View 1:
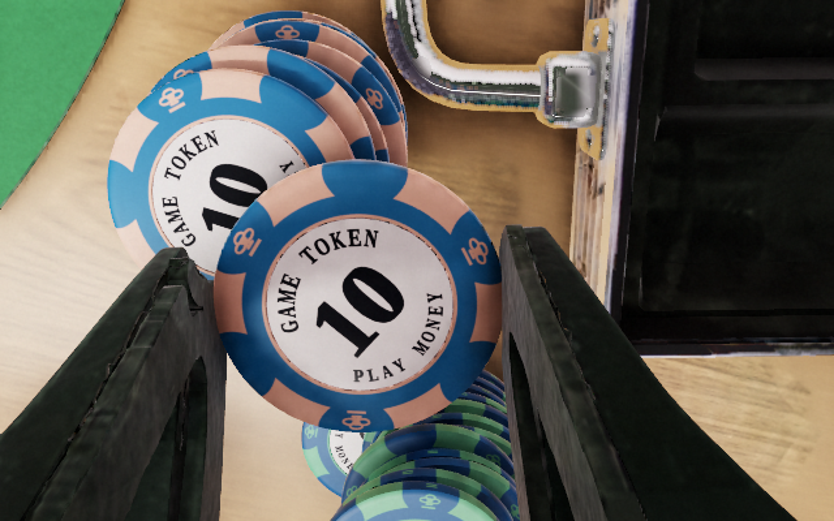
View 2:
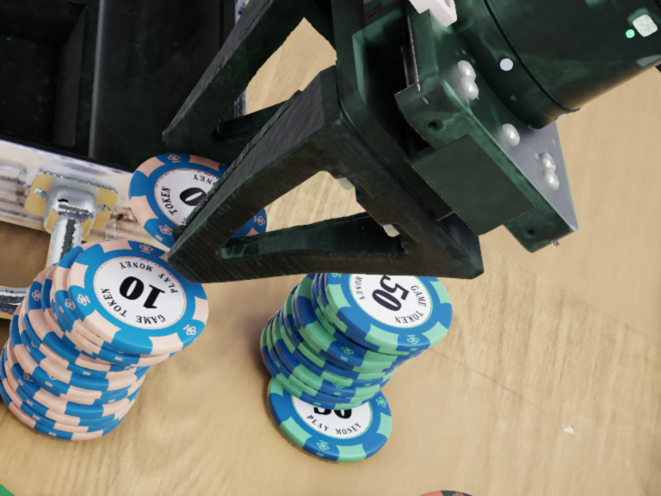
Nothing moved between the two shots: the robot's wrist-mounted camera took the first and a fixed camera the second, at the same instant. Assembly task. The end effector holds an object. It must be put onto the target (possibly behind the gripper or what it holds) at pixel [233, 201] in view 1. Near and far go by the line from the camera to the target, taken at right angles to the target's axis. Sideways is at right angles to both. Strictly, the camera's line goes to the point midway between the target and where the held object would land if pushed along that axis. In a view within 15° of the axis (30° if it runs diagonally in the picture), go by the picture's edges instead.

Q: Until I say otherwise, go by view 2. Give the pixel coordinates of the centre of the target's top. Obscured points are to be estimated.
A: [140, 292]
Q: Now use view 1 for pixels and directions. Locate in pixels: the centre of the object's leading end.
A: [361, 299]
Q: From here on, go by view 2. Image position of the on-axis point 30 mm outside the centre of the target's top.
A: [174, 217]
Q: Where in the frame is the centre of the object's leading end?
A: [196, 210]
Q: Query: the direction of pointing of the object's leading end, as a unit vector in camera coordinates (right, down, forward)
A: [-0.36, 0.69, 0.63]
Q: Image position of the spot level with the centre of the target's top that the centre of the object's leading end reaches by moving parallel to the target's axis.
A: [178, 247]
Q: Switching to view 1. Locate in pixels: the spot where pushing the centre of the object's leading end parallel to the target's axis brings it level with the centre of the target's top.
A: [367, 263]
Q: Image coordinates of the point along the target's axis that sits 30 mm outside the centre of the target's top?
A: [169, 264]
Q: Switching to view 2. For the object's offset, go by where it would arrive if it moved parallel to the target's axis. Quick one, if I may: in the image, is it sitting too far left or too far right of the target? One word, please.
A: right
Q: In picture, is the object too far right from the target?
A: Yes
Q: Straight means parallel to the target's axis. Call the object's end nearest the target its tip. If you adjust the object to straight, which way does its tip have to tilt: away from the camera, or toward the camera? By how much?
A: Away from the camera, 2 degrees
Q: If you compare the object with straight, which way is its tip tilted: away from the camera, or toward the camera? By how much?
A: Toward the camera, 2 degrees
